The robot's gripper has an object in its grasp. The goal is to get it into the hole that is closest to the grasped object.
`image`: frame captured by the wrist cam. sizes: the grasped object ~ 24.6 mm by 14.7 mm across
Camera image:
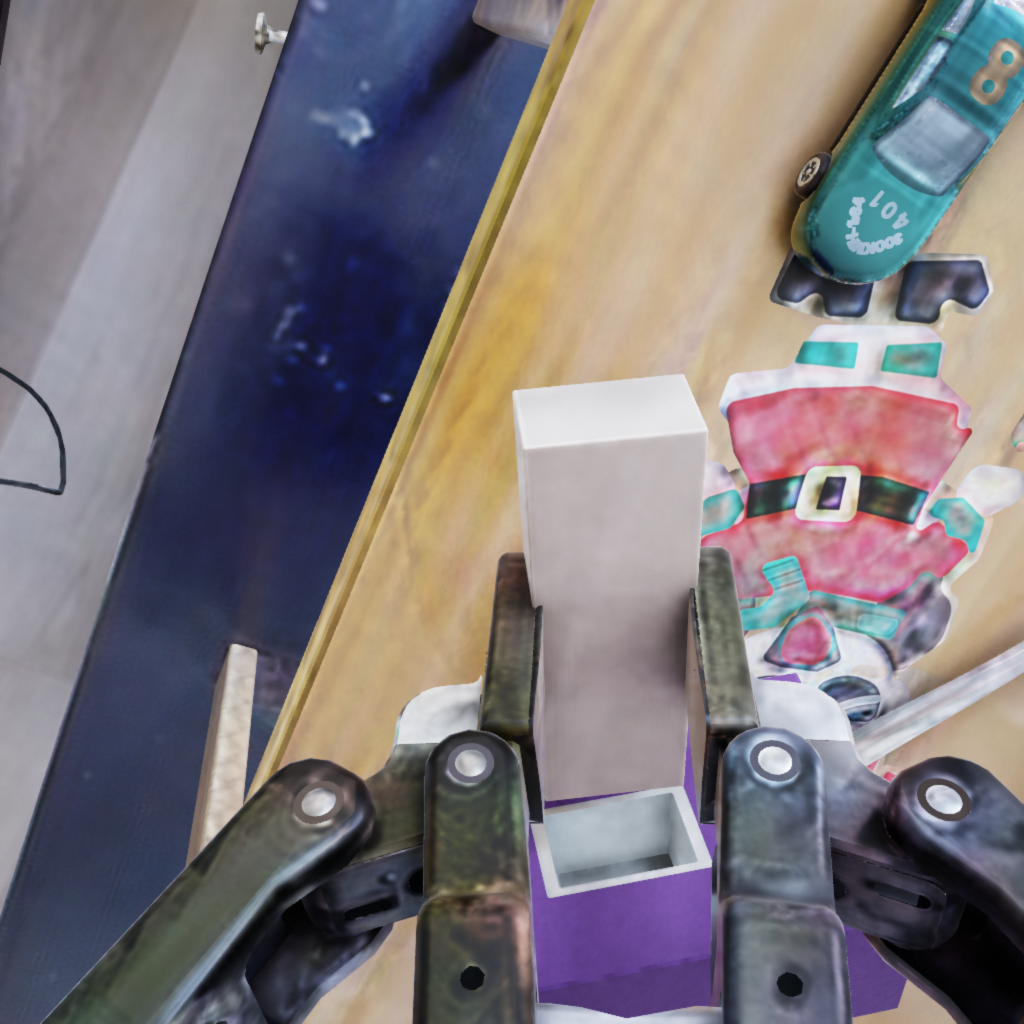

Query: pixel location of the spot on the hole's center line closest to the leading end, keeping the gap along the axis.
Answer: (618, 788)

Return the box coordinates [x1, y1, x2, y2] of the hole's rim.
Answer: [541, 792, 698, 888]

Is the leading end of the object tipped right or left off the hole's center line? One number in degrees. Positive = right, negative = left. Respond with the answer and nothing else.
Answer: 0.0

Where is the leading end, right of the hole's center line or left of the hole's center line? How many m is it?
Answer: left, 0.002 m

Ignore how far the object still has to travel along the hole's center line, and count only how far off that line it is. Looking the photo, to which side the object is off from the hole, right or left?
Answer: Left

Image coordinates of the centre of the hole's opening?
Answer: (618, 838)

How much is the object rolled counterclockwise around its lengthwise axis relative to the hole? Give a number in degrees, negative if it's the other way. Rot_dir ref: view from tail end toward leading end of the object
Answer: -4.8

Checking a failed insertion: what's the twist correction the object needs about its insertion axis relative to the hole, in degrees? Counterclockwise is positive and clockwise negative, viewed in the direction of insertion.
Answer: 4.8°

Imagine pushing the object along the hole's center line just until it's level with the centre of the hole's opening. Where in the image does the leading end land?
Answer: (607, 811)

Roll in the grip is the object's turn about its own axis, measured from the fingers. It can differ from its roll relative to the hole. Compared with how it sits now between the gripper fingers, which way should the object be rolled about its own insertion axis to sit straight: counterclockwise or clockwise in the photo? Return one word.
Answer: clockwise

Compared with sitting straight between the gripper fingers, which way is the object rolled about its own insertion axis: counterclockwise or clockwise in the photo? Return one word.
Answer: counterclockwise

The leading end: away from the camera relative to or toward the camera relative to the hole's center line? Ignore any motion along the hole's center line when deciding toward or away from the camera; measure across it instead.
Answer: away

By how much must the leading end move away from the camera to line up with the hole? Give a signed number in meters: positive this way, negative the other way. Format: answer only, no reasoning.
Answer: -0.006

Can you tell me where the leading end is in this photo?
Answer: (607, 760)

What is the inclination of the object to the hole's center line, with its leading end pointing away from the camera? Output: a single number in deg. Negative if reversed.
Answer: 1.1

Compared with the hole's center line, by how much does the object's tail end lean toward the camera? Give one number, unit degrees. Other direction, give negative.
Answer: 1.1
